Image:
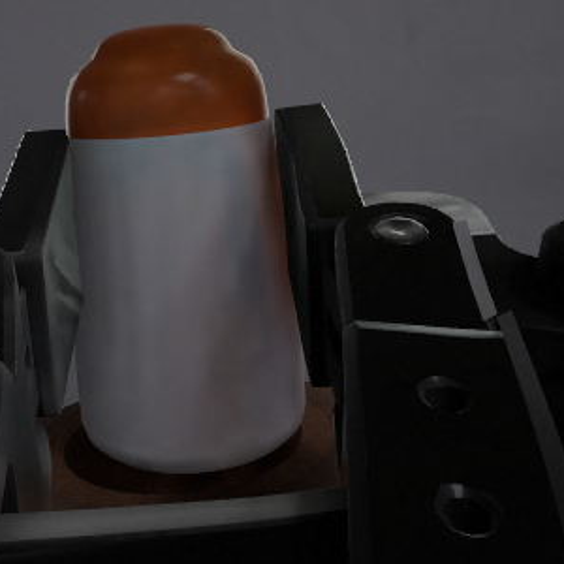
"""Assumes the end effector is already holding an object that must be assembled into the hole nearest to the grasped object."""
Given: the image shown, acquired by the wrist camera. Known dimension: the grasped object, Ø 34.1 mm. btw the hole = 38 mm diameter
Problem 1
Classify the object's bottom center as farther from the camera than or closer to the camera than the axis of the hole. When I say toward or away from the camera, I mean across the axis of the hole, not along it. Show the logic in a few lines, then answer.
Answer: Bottom at [194, 427], hole at [181, 436]
Gap along the axis ≈ 3.3 mm
Pushed straight in, it lands at [196, 447]
Its miss has a component of 12.4 px closer to the camera
Scale that way ≈ 2.66 px/mm
Offset = 12.4 / 2.66 = 4.7 mm
=> Closer
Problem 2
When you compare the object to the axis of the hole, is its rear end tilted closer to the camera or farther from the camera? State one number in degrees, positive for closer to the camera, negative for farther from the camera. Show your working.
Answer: If it were straight, the object would be seen about 67° from end-on
It's seen about 64° from end-on
Its rear end leans 67 - 64 = 3° closer to the camera, so its bottom points farther from the camera
=> 3
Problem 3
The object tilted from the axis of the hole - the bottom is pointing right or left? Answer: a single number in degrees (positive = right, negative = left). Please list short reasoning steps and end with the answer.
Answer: Bottom at [194, 427]
50 mm back along its center line: [164, 101]
If it were straight, that would be at [158, 101]
The difference has a component of 6.1 px right
At about 6.99 px/mm, that's 6.1 / 6.99 = 0.9 mm
Its rear end leans asin(0.9 / 50) = 1° that way, so its bottom points left
=> -1
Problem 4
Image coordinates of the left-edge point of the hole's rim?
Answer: [63, 448]
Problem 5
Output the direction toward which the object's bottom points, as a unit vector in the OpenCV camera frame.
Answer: [0.10, 0.97, 0.21]
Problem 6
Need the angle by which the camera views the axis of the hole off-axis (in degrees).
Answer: 66 deg
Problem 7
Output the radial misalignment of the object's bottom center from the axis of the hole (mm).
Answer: 5.1 mm
